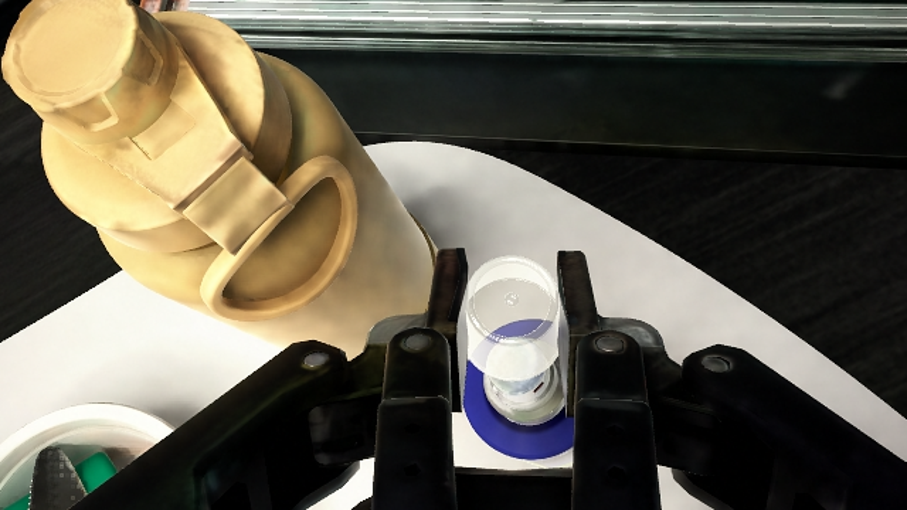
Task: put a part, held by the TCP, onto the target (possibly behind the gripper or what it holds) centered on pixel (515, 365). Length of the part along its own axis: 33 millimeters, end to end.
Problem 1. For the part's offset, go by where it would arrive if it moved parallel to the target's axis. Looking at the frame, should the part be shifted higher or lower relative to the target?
Lower
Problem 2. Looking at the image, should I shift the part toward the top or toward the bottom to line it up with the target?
Shift it toward the bottom of the image.
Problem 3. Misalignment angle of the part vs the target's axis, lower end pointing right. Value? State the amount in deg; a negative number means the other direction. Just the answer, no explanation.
-6
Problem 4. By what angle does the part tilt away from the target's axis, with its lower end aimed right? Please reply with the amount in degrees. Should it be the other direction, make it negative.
-6
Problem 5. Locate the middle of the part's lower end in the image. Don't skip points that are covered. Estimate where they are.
[512, 328]
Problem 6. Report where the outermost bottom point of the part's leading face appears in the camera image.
[513, 381]
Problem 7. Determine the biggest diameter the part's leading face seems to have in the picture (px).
106 px
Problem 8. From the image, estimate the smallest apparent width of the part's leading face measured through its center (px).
103 px
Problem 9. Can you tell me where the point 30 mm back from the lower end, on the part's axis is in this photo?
[511, 302]
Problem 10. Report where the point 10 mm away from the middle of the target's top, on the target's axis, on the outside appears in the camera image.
[511, 360]
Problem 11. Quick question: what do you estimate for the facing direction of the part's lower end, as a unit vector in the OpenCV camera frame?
[0.08, 0.29, 0.96]
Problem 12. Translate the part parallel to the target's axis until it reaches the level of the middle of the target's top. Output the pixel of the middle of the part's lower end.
[522, 348]
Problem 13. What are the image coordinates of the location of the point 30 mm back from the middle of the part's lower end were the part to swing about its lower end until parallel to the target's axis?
[497, 302]
